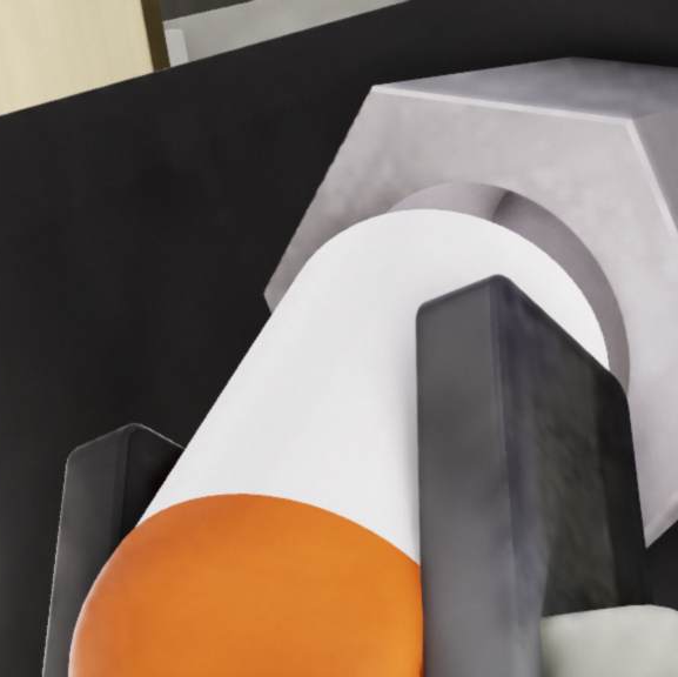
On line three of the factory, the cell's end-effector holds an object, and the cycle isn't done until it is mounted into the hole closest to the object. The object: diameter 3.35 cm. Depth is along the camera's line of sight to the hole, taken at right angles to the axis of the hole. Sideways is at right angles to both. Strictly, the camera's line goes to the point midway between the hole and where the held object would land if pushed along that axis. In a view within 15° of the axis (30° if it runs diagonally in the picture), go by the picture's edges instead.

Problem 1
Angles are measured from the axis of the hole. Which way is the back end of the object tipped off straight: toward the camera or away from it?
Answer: The back end is tipped toward the camera.

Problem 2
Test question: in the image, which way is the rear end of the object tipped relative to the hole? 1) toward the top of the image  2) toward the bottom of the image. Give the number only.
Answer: 2

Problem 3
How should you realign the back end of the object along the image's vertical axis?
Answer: Tilt it up

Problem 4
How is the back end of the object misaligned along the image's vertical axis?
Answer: Tilted down
